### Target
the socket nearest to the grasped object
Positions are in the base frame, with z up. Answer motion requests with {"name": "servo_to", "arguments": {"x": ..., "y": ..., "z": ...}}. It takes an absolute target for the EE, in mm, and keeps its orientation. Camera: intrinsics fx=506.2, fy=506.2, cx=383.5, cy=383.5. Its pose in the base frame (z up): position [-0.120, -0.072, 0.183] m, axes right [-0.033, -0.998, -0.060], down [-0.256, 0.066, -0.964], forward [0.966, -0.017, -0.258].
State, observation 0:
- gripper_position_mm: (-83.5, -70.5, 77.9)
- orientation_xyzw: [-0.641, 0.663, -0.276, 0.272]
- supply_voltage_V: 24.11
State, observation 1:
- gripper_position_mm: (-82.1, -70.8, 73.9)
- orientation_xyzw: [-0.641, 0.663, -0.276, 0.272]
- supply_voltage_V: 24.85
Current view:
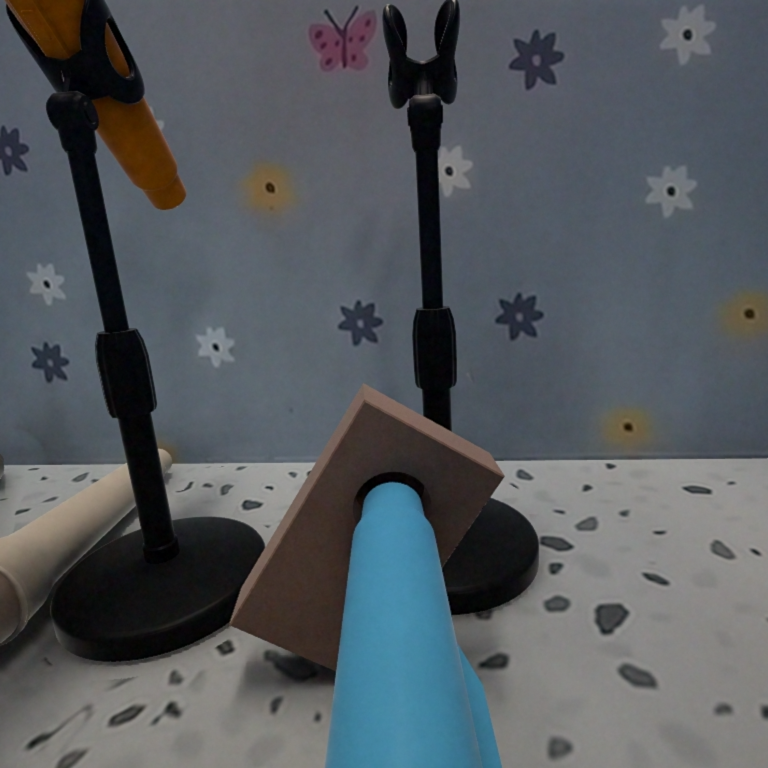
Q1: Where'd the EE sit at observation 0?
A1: (-83.5, -70.5, 77.9)

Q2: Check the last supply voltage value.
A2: 24.85 V

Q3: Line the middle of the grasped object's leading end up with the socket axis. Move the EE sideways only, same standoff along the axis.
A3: {"name": "servo_to", "arguments": {"x": -82.1, "y": -70.8, "z": 72.2}}

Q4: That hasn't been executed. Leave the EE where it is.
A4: {"name": "servo_to", "arguments": {"x": -82.1, "y": -70.8, "z": 73.9}}
